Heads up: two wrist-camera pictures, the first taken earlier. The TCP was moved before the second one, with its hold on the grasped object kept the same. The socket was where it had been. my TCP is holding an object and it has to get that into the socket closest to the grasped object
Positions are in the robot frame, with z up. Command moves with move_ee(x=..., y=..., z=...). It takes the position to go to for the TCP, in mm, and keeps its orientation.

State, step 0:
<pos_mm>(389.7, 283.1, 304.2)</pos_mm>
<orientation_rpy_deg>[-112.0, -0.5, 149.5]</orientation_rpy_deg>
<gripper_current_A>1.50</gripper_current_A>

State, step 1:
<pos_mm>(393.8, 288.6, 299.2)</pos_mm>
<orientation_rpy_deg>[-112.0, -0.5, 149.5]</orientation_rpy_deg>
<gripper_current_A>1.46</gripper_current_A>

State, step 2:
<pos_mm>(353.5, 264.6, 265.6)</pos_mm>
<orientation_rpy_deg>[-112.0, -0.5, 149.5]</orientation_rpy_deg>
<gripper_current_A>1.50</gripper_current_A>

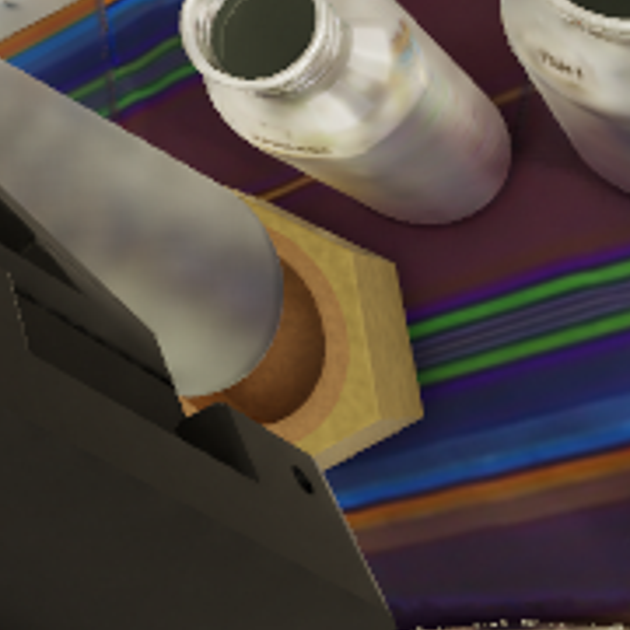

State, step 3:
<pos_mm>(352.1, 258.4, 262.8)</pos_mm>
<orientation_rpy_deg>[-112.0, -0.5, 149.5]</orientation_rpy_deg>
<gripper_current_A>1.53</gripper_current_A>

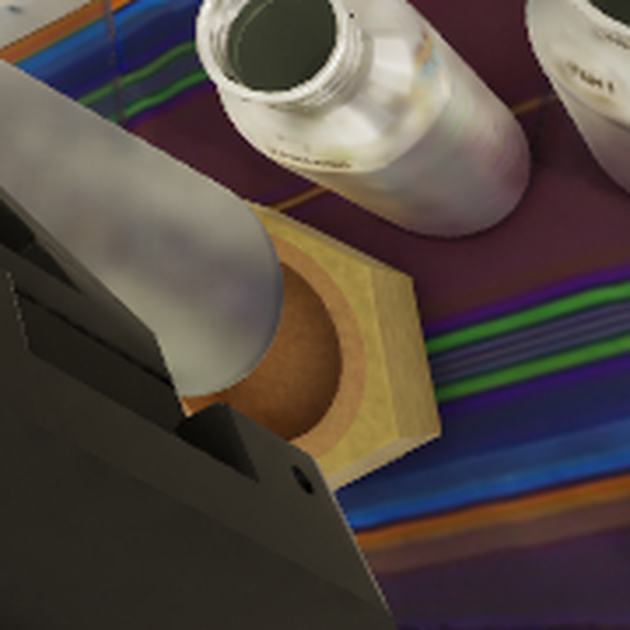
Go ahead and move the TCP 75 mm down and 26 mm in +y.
move_ee(x=352.1, y=284.4, z=187.8)
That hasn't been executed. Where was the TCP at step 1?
(393.8, 288.6, 299.2)
